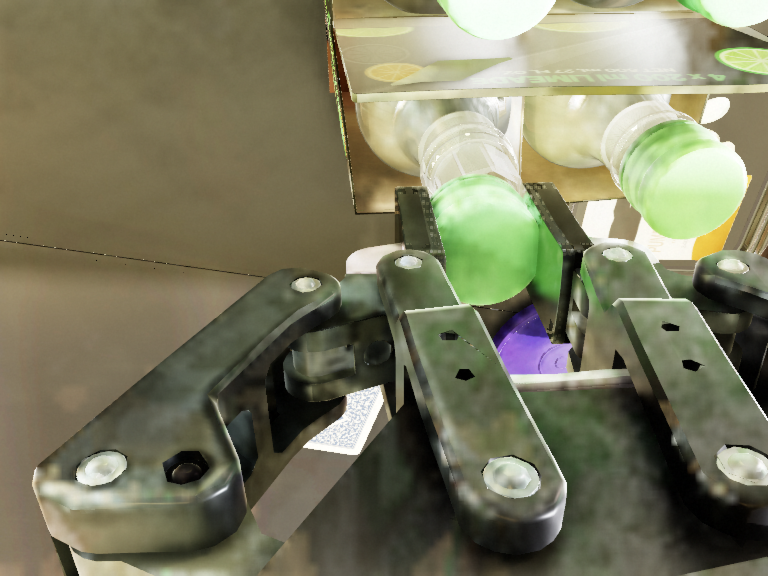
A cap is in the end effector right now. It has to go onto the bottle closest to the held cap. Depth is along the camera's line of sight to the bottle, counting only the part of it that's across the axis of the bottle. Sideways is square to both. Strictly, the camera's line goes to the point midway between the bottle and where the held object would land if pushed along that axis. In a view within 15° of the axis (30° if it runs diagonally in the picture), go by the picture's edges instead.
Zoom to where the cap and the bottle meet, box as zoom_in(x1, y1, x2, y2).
zoom_in(360, 110, 570, 320)
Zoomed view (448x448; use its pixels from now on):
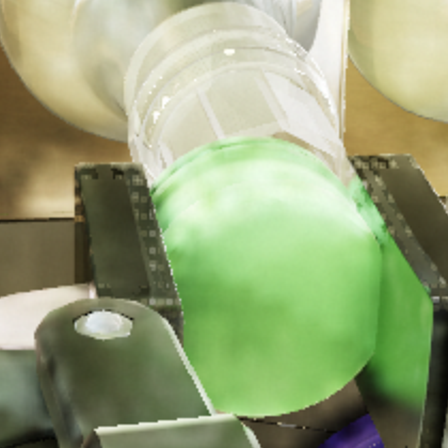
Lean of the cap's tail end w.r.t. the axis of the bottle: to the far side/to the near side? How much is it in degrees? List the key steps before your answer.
If it were straight, the cap would be seen about 33° from end-on
It's seen about 26° from end-on
Its tail end leans 33 - 26 = 7° to the near side, so its leading end points to the far side
Answer: 7° to the near side
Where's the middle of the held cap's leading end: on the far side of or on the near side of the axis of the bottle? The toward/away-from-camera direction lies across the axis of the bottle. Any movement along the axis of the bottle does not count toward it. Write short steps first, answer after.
Leading end at [240, 242], bottle at [268, 202]
Gap along the axis ≈ 2.8 mm
Pushed straight on, it lands at [235, 229]
Its miss has a component of 11.2 px to the far side
Scale that way ≈ 7.63 px/mm
Offset = 11.2 / 7.63 = 1.5 mm
Answer: far side
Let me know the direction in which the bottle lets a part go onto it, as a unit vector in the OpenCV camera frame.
[-0.11, -0.57, 0.82]
